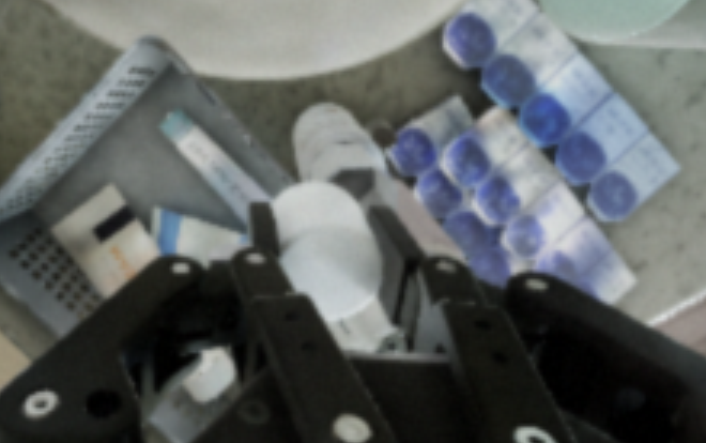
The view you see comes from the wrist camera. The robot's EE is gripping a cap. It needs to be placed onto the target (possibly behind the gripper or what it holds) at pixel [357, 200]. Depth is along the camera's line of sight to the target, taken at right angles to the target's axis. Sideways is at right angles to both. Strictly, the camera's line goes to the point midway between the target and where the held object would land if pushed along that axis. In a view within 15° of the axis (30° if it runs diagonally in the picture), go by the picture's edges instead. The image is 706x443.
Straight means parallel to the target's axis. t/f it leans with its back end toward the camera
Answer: false
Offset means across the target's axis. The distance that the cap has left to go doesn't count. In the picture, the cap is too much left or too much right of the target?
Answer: Too much left
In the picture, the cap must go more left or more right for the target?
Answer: More right
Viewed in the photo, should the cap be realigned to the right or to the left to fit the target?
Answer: Right
